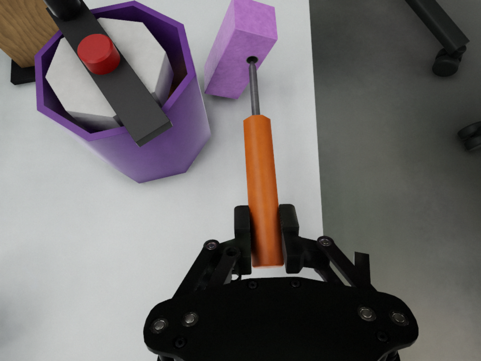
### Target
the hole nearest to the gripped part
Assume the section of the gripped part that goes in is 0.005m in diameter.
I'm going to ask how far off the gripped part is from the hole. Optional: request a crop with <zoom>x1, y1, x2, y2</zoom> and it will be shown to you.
<zoom>200, 20, 300, 120</zoom>
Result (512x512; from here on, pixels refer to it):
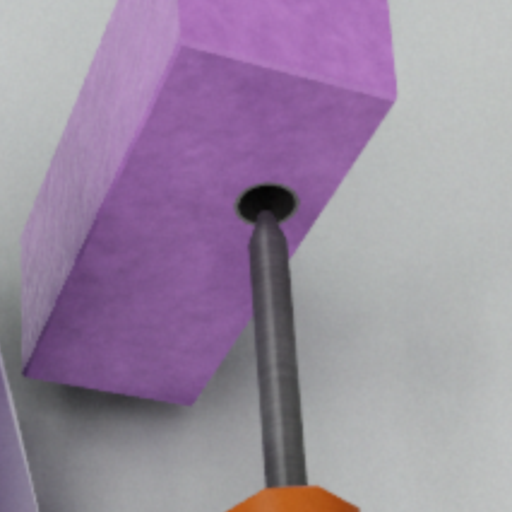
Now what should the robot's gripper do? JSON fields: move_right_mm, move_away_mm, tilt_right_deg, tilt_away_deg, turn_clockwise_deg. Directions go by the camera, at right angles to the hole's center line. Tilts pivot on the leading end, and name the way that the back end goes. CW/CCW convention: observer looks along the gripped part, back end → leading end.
{"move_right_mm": 0.2, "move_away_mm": 3.0, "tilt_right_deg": 0, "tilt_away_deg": 3, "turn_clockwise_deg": 0}
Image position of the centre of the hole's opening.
(266, 205)
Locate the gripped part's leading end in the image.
(265, 213)
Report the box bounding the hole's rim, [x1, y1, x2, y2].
[238, 185, 295, 224]
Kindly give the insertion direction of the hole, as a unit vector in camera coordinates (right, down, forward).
[-0.05, -0.95, 0.30]
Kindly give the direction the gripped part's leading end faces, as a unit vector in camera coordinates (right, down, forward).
[-0.05, -0.94, 0.35]
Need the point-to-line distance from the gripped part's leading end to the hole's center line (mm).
3.0 mm
